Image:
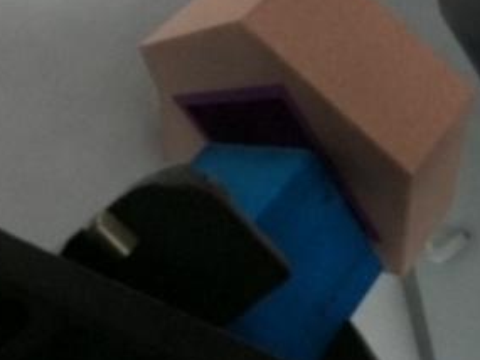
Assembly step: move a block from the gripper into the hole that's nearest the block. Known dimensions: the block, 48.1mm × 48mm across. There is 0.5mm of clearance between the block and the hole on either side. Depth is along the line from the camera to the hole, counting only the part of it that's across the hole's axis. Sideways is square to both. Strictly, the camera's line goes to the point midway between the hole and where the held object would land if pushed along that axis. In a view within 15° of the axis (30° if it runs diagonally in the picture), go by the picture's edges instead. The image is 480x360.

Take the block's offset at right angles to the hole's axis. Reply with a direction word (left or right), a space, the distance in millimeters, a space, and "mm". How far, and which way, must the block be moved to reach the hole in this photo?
left 12.1 mm

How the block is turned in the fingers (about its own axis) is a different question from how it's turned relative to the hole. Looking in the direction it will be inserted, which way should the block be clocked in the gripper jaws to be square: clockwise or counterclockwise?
Counterclockwise

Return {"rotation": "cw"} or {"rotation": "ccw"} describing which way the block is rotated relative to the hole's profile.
{"rotation": "cw"}

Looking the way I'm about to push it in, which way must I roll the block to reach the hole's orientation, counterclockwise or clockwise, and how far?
Counterclockwise, 3°.

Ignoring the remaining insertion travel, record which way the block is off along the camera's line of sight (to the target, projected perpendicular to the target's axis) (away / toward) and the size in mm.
Away, 3.2 mm
